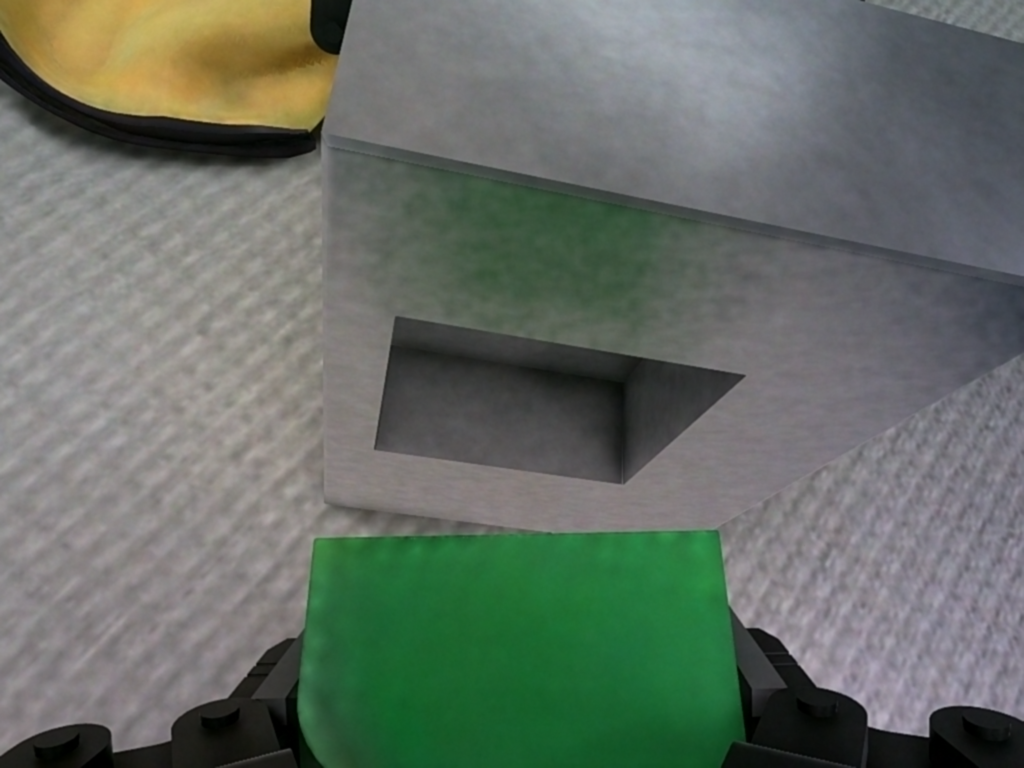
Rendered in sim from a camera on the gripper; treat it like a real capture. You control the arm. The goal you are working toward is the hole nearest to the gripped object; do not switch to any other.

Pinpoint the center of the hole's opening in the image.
[533, 417]

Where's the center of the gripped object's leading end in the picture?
[520, 575]

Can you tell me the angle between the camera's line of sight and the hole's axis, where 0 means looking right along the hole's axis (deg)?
66.1°

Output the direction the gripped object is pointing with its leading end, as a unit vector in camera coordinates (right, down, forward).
[-0.01, -0.90, 0.43]

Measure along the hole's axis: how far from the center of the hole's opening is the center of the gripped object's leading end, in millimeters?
33 mm

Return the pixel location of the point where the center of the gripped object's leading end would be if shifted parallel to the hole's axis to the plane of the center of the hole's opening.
[530, 418]

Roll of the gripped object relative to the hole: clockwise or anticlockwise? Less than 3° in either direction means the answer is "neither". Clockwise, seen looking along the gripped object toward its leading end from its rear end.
Anticlockwise

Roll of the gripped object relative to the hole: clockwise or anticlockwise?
Anticlockwise

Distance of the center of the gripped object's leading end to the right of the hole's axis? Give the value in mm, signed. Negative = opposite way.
-1

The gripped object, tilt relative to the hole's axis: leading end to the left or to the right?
Left

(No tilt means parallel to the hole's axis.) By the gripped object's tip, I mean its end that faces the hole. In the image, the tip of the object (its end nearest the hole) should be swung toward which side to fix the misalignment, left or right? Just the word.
right

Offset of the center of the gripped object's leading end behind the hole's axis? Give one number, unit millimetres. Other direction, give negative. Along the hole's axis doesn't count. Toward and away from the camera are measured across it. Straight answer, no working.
0

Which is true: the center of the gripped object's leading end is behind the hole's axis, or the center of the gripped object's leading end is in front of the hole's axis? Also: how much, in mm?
0 mm

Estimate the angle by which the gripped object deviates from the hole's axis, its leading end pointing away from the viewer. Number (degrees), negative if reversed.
-0.8

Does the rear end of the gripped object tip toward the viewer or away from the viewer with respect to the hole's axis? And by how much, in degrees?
Away, 0.8°

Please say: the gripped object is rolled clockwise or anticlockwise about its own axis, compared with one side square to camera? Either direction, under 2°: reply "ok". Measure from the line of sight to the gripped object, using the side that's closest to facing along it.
ok
